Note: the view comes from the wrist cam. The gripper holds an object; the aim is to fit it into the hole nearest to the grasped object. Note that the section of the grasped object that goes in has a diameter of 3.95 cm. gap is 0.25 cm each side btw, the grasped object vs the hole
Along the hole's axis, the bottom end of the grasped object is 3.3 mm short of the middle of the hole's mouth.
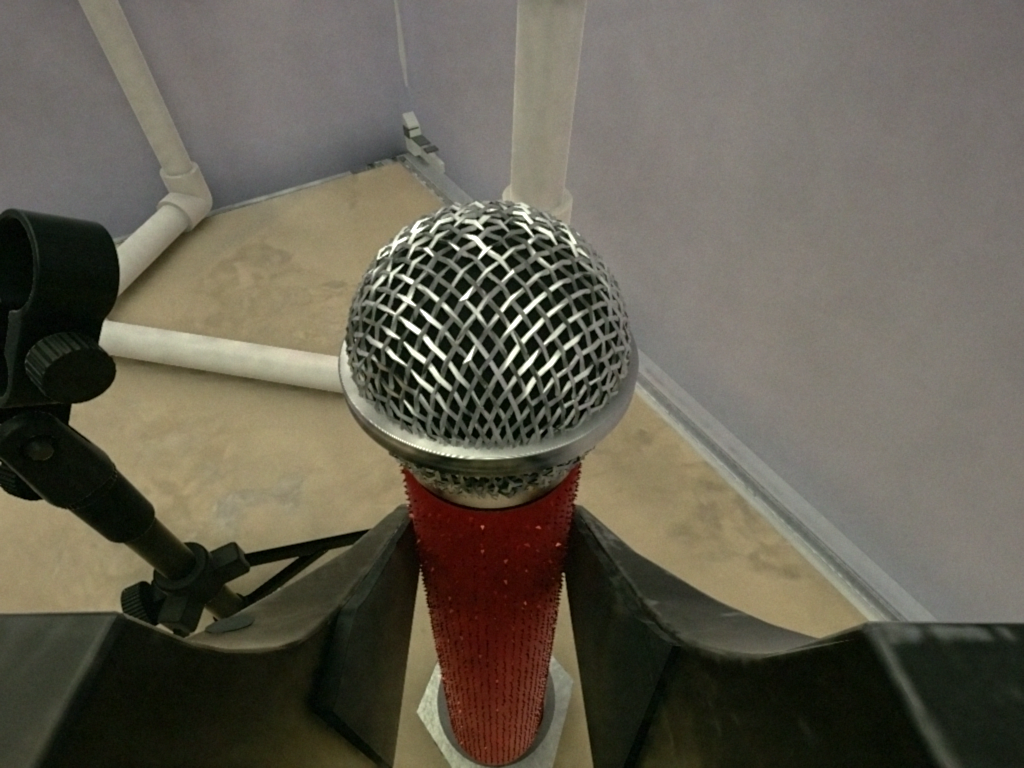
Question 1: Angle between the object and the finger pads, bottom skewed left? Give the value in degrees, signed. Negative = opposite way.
0
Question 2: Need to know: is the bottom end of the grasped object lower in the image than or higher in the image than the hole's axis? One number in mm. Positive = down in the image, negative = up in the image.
+7.6
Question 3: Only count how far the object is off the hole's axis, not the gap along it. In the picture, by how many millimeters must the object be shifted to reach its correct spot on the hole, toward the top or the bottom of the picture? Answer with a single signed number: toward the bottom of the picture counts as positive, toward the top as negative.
-7.6 mm
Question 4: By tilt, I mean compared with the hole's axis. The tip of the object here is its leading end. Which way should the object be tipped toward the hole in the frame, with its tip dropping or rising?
rising
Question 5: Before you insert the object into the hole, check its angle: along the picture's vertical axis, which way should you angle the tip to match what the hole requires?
Up
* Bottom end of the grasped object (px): x=495, y=714
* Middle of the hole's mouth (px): x=496, y=696
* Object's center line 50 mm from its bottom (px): x=495, y=672
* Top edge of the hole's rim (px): x=497, y=643
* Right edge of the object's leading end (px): x=538, y=714
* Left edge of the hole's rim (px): x=446, y=696
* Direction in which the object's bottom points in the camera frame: [-0.02, 0.73, 0.69]
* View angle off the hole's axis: 11 degrees
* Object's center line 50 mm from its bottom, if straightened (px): x=493, y=688
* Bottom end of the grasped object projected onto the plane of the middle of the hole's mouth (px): x=495, y=715
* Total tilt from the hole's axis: 6 degrees
